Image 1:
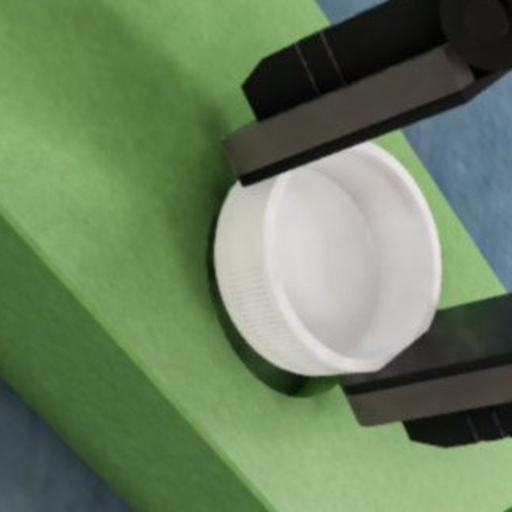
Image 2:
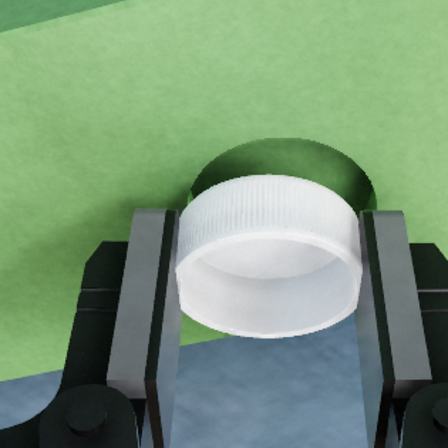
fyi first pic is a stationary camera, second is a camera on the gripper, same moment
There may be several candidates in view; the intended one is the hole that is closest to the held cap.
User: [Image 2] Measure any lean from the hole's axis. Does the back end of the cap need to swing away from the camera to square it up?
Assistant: No

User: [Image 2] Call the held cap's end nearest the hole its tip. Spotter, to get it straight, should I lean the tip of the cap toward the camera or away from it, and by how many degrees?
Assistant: Away from the camera, 11°

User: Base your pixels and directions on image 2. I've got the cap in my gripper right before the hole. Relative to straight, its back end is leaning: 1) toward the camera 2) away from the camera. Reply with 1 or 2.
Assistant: 2

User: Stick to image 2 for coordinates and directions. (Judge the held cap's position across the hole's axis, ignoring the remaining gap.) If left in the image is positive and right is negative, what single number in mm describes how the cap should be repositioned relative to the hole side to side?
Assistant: -2.4 mm

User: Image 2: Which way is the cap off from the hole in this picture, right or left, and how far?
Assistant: Left, 2.4 mm

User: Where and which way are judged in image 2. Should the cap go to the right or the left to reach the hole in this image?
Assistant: The right
